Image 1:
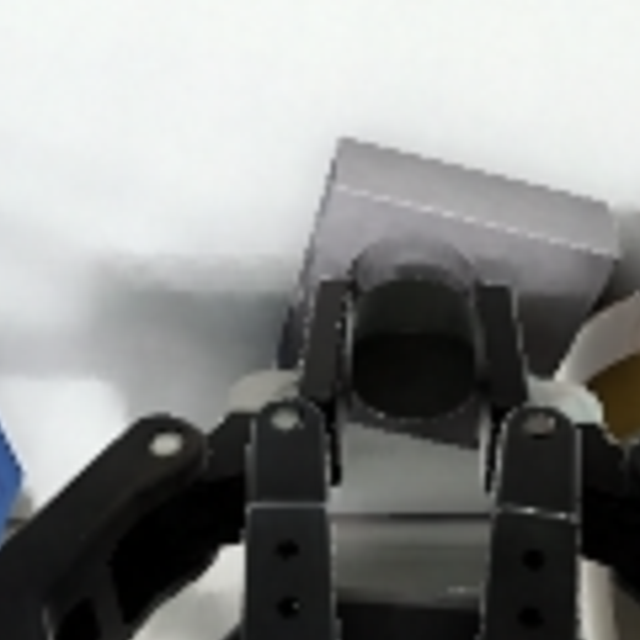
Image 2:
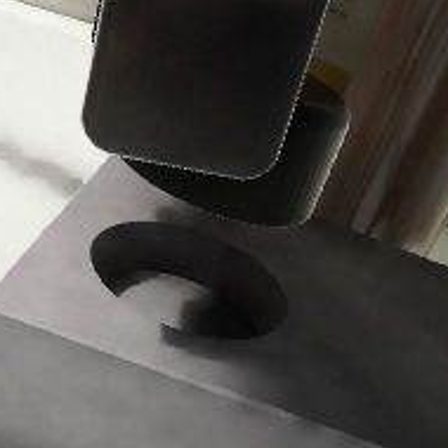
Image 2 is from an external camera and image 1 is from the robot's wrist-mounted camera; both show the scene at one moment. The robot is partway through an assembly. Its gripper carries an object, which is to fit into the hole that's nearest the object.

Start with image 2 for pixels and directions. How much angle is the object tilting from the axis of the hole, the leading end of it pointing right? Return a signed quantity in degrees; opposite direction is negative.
-2
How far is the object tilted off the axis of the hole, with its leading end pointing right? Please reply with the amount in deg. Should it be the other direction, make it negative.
-2
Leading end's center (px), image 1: (413, 327)
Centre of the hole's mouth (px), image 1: (412, 287)
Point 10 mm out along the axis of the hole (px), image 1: (411, 316)
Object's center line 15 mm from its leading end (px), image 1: (412, 379)
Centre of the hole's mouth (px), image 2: (191, 274)
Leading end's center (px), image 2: (213, 171)
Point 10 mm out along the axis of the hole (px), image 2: (214, 215)
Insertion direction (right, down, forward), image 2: [-0.35, 0.84, 0.41]
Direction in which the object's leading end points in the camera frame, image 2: [-0.38, 0.84, 0.40]
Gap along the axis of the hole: 16.2 mm
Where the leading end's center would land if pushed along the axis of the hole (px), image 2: (177, 270)
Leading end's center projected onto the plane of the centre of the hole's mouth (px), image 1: (414, 279)
